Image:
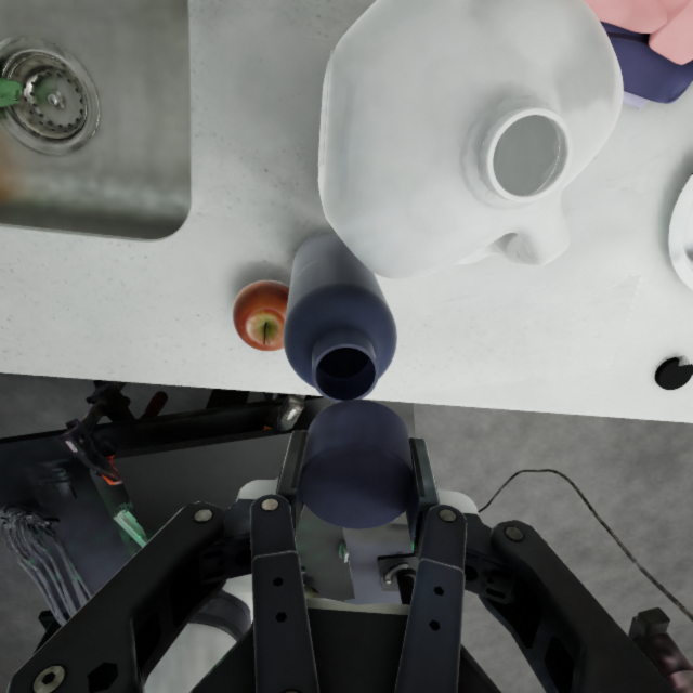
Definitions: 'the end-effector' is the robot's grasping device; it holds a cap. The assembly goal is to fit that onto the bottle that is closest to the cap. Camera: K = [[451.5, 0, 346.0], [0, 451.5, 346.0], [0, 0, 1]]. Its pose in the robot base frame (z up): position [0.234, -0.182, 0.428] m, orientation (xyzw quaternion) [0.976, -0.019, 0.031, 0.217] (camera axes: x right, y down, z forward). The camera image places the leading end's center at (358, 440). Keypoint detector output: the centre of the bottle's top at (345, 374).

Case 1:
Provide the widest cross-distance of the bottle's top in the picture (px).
68
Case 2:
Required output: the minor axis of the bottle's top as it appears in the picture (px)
59
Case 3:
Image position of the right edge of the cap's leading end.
(409, 436)
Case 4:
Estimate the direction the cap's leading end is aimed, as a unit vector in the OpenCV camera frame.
[0.04, -0.47, 0.88]
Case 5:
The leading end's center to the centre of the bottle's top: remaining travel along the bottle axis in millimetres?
61.8 mm
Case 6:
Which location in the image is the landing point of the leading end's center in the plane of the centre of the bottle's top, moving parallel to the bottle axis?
(347, 370)
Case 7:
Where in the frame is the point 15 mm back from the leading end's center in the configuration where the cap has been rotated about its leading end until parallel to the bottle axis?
(361, 464)
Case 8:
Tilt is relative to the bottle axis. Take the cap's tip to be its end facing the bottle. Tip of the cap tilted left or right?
Right
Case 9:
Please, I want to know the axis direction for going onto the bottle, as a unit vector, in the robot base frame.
[0.00, 0.00, -1.00]
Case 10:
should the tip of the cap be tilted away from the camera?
yes
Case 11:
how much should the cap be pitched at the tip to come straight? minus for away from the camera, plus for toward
-2°
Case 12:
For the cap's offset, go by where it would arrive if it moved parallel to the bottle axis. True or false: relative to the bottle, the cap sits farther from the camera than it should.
False
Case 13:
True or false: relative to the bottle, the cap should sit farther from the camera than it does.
True
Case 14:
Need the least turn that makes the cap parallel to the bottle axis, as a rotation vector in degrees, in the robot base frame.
[-3, 6, 0]
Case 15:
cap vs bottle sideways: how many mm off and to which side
1.4 mm, right
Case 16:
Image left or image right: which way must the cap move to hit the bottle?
Image left
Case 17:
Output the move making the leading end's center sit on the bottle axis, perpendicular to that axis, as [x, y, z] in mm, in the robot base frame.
[-1.1, -2.6, 0.0]
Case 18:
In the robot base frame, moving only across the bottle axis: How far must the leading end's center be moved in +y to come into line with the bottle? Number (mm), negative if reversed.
-2.6
